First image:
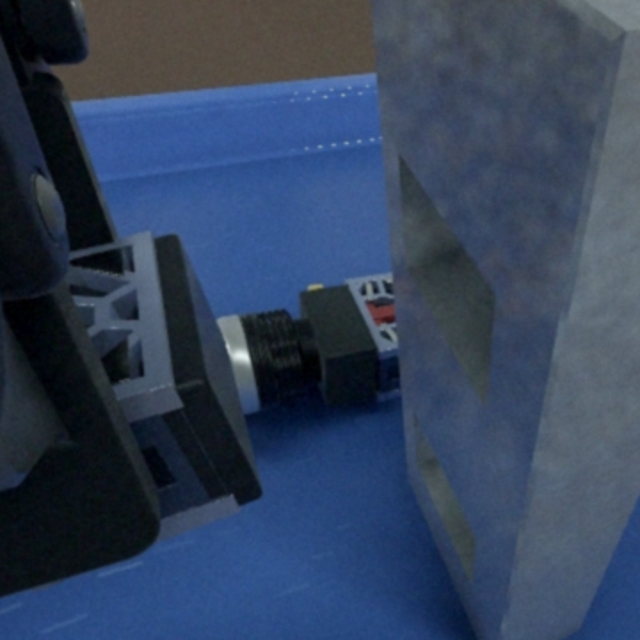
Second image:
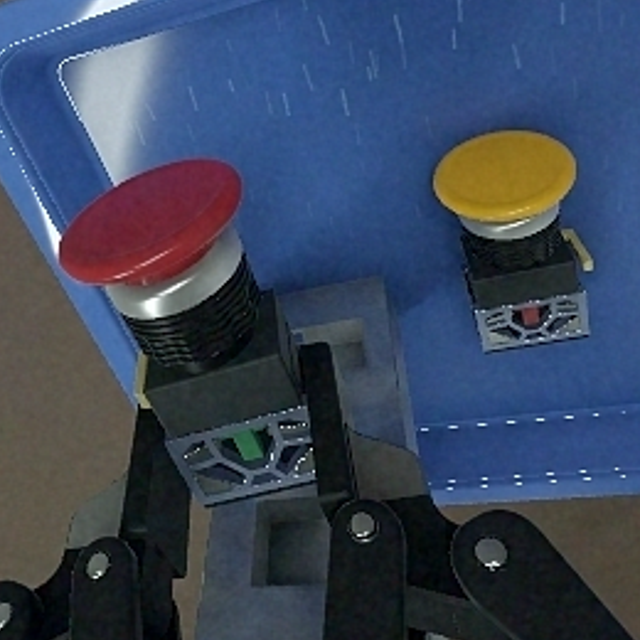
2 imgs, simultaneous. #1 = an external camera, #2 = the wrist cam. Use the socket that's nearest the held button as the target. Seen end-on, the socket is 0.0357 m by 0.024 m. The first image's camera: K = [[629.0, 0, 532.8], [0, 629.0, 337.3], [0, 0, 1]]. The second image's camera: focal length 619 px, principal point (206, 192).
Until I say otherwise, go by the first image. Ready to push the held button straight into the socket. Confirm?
Not yet. Tilt the held button's back end 2 degrees toward the top of the picture, pivoting on its leading end. Twist it 8 degrees clockwise, as seen from its back end. Move the held button 2.7 mm toward the top of the picture and 0.6 mm toward the viewer. Then push it straight in.
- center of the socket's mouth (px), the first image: (441, 279)
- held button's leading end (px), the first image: (219, 357)
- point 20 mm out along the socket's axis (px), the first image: (311, 312)
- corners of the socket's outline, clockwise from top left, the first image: (398, 151), (495, 295), (486, 410), (405, 267)
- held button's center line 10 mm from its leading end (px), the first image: (138, 382)
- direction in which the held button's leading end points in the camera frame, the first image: [0.88, -0.32, 0.35]
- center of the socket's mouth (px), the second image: (315, 537)
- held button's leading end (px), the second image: (271, 456)
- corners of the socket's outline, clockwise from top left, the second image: (257, 500), (378, 490), (386, 582), (250, 587)
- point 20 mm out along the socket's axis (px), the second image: (292, 495)
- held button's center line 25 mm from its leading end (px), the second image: (235, 386)
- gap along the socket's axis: 33.1 mm
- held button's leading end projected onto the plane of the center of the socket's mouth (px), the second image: (310, 529)
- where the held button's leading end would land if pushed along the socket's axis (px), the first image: (445, 296)

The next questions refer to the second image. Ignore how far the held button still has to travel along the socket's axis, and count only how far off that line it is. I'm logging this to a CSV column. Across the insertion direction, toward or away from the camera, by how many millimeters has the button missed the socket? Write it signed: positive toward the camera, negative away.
-2.8

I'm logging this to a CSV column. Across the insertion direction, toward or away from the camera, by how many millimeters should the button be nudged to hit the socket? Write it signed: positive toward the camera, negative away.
2.8

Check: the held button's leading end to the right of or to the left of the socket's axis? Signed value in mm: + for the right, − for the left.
-0.2
